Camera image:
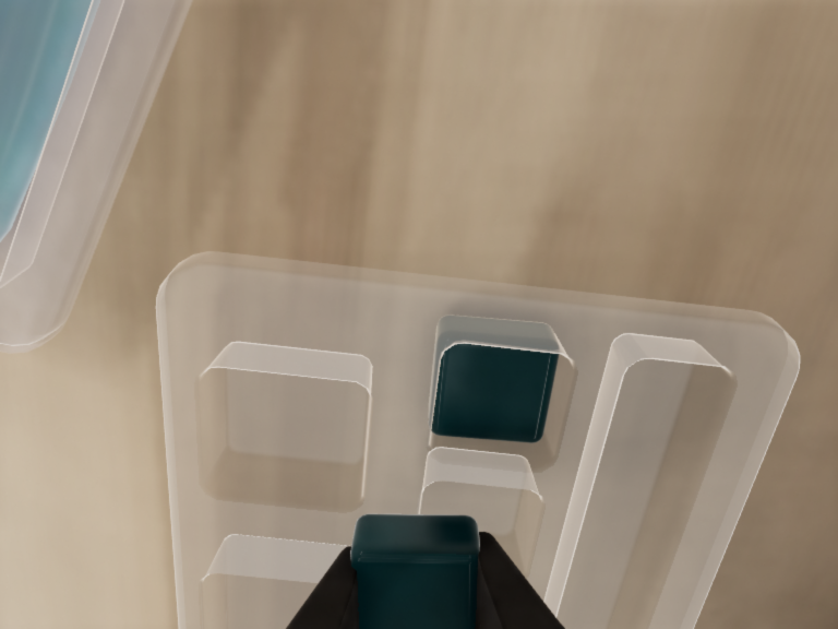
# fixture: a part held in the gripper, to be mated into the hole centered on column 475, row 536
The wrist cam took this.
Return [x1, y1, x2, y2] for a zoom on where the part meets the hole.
[270, 199, 700, 629]
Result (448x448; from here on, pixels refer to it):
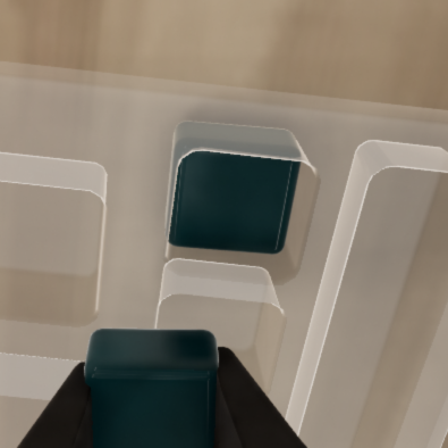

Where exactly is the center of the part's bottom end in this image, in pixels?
x=153, y=371

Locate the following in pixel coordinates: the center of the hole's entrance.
x=214, y=351

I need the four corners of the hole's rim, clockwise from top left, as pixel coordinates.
x=159, y=293, x=289, y=306, x=264, y=405, x=145, y=393

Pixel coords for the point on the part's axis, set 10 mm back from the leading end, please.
x=151, y=420

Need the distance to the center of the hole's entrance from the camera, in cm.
12.3 cm

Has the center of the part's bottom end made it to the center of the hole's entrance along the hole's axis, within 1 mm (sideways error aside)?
No

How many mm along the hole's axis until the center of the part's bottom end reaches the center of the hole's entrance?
7.1 mm

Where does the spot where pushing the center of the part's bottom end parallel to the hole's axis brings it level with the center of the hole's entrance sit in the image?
x=154, y=340

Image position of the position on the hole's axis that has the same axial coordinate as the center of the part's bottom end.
x=217, y=382

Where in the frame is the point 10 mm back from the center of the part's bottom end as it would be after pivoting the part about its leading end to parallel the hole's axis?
x=152, y=421

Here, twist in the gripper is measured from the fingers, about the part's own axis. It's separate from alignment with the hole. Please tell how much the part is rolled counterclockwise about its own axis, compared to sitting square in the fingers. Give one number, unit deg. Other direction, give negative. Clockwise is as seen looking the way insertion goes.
1

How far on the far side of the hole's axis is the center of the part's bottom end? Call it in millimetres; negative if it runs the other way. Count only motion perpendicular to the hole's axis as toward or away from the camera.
-2.7

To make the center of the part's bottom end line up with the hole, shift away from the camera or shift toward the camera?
Away

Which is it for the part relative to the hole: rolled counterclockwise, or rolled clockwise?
Counterclockwise

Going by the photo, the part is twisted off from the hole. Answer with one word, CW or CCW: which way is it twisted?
CCW
